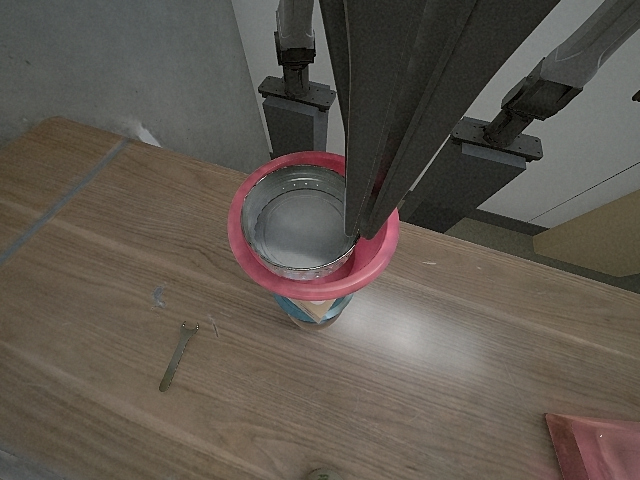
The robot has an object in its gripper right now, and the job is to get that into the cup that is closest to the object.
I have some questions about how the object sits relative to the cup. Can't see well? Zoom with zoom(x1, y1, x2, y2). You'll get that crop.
zoom(120, 130, 470, 480)
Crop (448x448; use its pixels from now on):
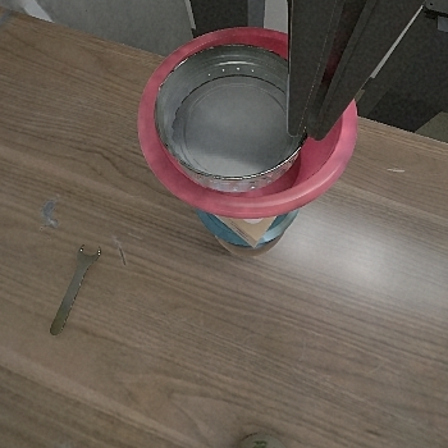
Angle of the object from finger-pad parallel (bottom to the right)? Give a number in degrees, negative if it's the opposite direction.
0
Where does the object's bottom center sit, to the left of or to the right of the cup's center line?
Left
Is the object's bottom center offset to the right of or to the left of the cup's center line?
Left
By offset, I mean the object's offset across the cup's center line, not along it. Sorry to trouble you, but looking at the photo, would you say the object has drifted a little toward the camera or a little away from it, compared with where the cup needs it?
toward
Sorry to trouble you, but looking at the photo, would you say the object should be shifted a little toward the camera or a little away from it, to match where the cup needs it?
away
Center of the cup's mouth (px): x=249, y=103
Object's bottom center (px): x=237, y=130
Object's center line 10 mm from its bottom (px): x=235, y=111
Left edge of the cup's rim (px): x=154, y=105
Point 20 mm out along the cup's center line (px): x=249, y=59
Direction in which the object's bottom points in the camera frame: [-0.02, 0.42, 0.91]
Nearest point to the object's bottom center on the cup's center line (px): x=249, y=96
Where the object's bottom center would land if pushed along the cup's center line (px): x=237, y=136
